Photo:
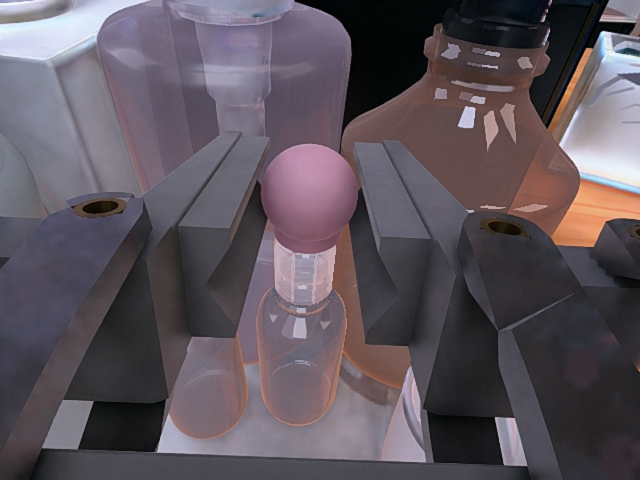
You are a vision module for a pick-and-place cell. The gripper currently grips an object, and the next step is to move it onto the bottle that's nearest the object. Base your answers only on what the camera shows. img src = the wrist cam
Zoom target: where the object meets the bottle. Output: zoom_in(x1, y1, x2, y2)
zoom_in(220, 130, 370, 280)
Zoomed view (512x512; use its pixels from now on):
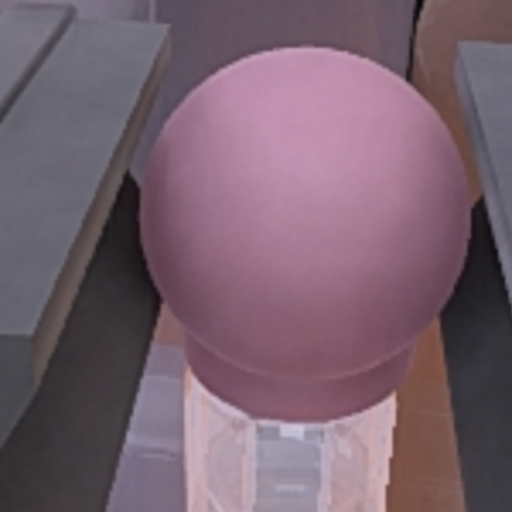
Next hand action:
It's lined up and straight, so slide it straight on.
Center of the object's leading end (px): (299, 344)
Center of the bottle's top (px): (293, 359)
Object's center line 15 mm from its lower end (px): (306, 195)
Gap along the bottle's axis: 1.7 mm
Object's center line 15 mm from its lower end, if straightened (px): (306, 195)
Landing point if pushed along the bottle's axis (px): (298, 359)
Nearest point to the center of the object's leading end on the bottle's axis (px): (294, 344)
